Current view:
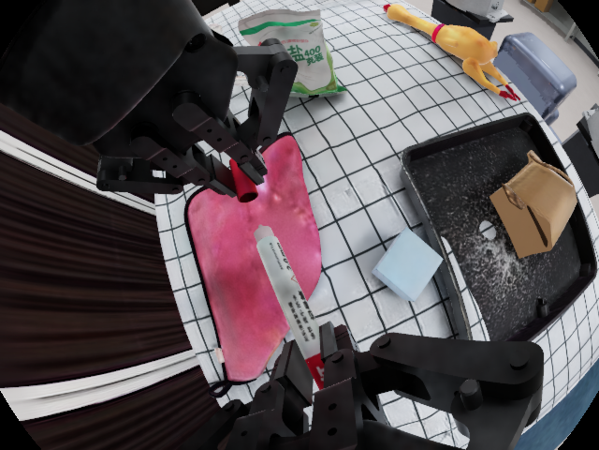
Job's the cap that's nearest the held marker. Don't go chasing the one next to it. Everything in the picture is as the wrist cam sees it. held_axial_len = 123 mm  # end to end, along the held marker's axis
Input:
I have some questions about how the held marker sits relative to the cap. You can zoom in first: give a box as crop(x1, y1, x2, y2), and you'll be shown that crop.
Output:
crop(180, 130, 340, 290)
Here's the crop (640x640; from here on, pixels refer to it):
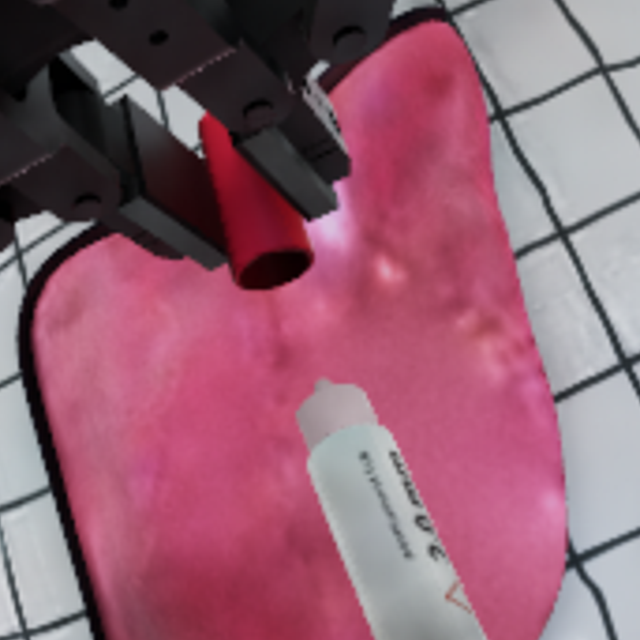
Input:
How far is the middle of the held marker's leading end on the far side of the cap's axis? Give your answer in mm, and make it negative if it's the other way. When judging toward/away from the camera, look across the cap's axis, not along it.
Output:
-3.9
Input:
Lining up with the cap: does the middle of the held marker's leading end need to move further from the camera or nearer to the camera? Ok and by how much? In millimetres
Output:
further, 3.9 mm
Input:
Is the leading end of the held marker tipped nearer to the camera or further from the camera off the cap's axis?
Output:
further
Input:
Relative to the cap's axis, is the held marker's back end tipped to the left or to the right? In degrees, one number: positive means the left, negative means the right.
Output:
-3.3
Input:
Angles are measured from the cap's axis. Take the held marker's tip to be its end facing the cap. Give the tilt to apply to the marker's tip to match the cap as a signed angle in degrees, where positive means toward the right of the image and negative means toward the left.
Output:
+3.3°
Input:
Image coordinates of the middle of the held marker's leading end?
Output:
[320, 381]
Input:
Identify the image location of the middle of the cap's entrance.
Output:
[274, 270]
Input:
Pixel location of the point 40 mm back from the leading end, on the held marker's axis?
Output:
[403, 579]
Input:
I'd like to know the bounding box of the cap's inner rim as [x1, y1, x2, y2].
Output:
[239, 250, 309, 289]
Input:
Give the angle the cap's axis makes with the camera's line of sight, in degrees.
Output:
63.4°
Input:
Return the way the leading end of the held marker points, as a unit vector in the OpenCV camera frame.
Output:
[-0.40, -0.75, 0.53]
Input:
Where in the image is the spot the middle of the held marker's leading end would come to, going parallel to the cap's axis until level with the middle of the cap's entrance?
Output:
[281, 258]
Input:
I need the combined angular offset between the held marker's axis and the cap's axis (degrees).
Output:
16.9°
